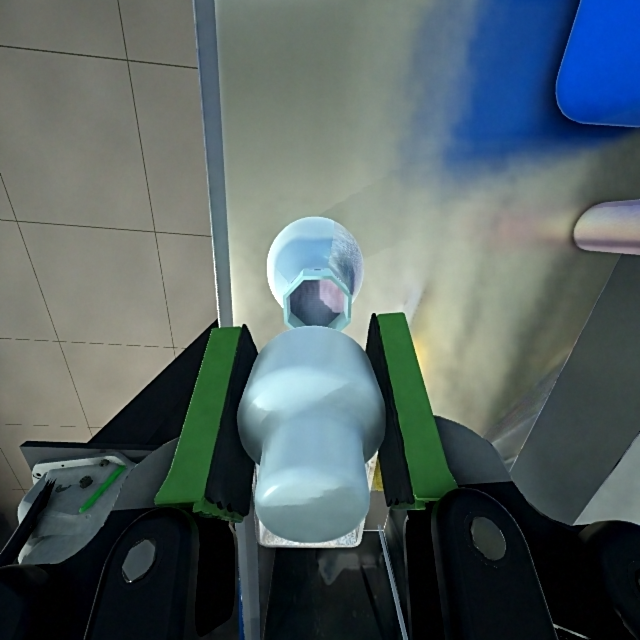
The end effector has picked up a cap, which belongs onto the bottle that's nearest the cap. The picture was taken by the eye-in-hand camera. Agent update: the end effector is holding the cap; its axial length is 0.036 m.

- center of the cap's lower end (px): [312, 377]
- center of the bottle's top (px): [317, 310]
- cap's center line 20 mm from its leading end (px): [312, 431]
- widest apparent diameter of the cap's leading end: 117 px
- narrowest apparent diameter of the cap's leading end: 97 px
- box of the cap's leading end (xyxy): [254, 323, 370, 421]
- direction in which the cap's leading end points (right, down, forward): [-0.03, -0.38, 0.92]
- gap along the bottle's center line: 30.9 mm
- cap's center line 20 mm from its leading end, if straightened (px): [312, 430]
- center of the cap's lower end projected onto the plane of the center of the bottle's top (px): [312, 333]
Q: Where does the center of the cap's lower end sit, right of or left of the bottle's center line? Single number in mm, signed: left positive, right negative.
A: 2.1
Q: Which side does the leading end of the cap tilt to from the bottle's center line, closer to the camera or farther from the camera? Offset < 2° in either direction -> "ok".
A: ok
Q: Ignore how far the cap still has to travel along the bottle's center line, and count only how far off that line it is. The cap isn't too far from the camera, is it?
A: Yes, it is.
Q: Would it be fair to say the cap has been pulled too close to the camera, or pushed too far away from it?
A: pushed
